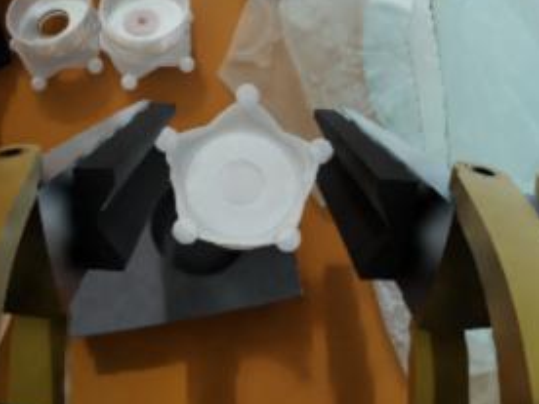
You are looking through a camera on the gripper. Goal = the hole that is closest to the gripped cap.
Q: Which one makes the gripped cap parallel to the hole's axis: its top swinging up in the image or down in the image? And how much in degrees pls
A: 4.7° down

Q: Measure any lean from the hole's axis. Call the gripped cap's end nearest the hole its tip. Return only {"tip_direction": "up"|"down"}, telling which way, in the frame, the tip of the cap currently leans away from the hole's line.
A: {"tip_direction": "down"}

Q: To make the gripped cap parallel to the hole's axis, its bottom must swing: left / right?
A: left

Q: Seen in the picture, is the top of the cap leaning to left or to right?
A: left

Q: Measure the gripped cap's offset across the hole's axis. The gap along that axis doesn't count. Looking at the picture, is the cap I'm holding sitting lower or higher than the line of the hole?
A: higher

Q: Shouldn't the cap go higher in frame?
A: No

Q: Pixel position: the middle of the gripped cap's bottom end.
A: [240, 195]

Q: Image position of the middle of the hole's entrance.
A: [203, 222]

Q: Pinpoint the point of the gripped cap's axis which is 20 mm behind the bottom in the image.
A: [241, 177]

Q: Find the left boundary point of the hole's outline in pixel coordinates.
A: [149, 221]

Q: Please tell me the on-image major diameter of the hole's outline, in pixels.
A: 106

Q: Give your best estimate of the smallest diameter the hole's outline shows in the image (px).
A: 104

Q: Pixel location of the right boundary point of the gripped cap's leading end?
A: [294, 195]

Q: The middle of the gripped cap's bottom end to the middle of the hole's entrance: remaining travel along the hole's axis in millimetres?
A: Unclear when looking along the axis: probably 0 to 14 mm. A side view would settle it.

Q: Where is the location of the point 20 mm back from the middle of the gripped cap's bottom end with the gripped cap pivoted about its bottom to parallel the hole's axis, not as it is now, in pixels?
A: [252, 182]

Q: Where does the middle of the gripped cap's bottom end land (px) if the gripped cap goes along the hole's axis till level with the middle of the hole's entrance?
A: [235, 201]
